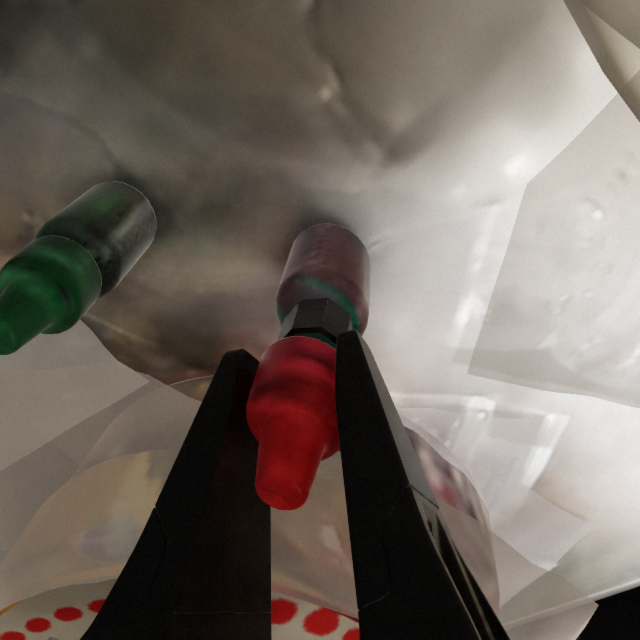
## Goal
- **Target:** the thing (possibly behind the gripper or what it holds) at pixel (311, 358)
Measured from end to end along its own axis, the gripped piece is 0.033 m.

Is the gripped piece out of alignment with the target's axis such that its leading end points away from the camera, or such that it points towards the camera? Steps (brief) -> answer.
Leading end at (307, 374)
30 mm back along its center line: (277, 480)
If it were straight, that would be at (282, 474)
The difference has a component of 6.6 px away from the camera
At about 4.07 px/mm, that's 6.6 / 4.07 = 1.6 mm
Its back end leans asin(1.6 / 30) = 3° that way, so its leading end points towards the camera
So: Towards
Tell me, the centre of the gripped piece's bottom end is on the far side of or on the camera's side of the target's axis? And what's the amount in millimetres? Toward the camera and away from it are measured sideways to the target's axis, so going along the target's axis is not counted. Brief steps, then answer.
Leading end at (307, 374), target at (311, 358)
Gap along the axis ≈ 4.0 mm
Pushed straight on, it lands at (309, 363)
Its miss has a component of 5.8 px away from the camera
Scale that way ≈ 3.68 px/mm
Offset = 5.8 / 3.68 = 1.6 mm
So: 1.6 mm to the far side
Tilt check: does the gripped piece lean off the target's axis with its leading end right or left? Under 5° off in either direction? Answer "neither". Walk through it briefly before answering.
Leading end at (307, 374)
30 mm back along its center line: (277, 480)
If it were straight, that would be at (282, 474)
The difference has a component of 3.9 px left
At about 5.72 px/mm, that's 3.9 / 5.72 = 0.7 mm
Its back end leans asin(0.7 / 30) = 1° that way, so its leading end points right
So: neither
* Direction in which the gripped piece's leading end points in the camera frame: [0.16, -0.54, 0.82]
